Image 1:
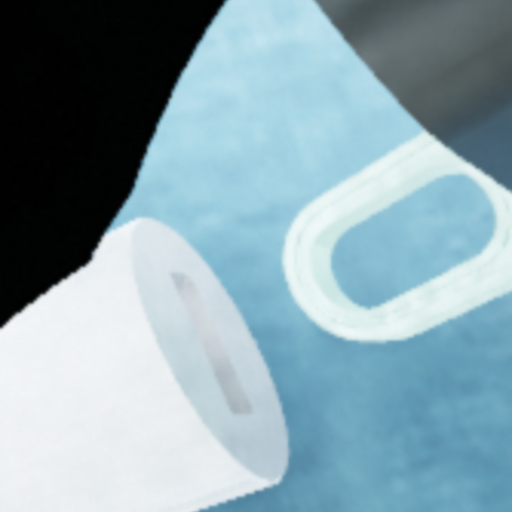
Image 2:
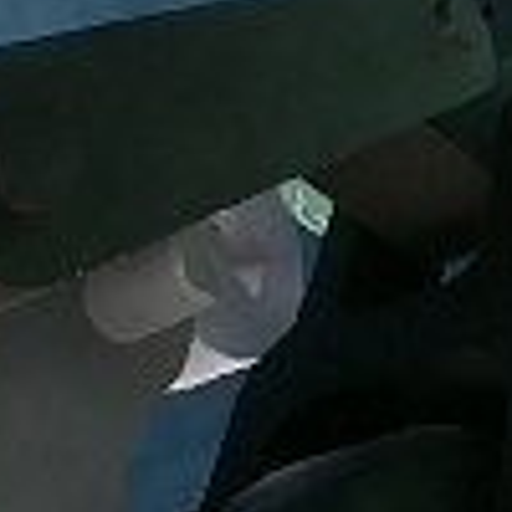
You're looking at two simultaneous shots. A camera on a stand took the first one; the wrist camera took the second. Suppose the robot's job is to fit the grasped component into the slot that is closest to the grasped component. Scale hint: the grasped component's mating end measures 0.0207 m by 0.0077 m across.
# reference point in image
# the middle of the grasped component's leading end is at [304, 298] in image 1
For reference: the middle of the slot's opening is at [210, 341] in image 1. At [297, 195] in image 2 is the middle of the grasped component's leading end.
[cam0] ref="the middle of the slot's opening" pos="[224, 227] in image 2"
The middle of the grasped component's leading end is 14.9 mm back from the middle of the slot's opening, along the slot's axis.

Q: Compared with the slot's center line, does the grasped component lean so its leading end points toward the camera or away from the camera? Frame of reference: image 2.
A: Away

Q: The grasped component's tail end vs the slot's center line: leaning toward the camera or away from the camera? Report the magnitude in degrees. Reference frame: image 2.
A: 10° toward
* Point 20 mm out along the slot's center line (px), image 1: [340, 285]
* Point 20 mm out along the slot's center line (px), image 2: [324, 185]
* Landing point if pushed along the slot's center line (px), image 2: [223, 226]
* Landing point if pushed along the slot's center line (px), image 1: [209, 339]

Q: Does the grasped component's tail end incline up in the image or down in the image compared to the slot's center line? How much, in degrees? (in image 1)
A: 4° up
